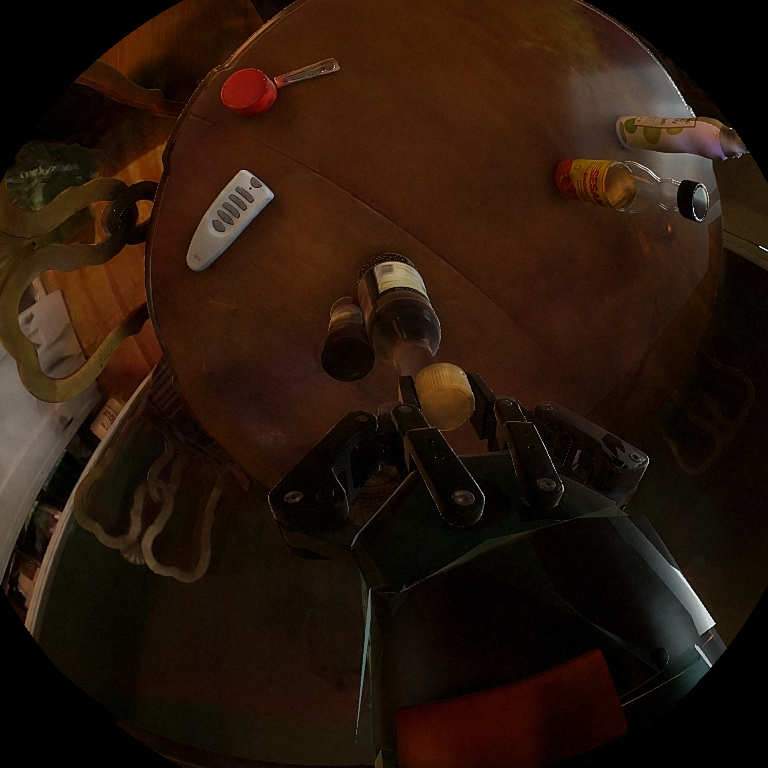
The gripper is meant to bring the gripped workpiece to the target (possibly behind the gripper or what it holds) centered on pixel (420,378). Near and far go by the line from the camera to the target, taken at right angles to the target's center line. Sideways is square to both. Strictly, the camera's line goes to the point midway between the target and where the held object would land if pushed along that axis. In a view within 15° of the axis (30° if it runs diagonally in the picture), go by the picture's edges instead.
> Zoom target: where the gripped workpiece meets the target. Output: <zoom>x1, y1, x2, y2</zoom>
<zoom>360, 310, 480, 430</zoom>
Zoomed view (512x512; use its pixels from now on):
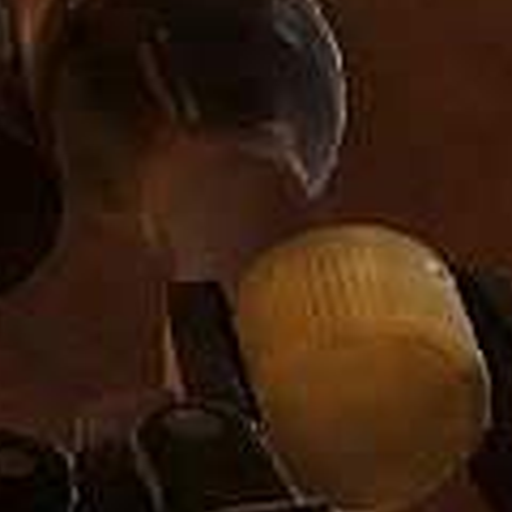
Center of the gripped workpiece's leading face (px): (339, 333)
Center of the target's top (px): (259, 293)
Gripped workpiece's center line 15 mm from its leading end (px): (358, 406)
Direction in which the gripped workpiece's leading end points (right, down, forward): [-0.01, -0.58, 0.81]
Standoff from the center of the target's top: 13.1 mm
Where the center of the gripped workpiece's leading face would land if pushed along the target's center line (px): (316, 276)
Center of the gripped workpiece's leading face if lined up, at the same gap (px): (278, 352)
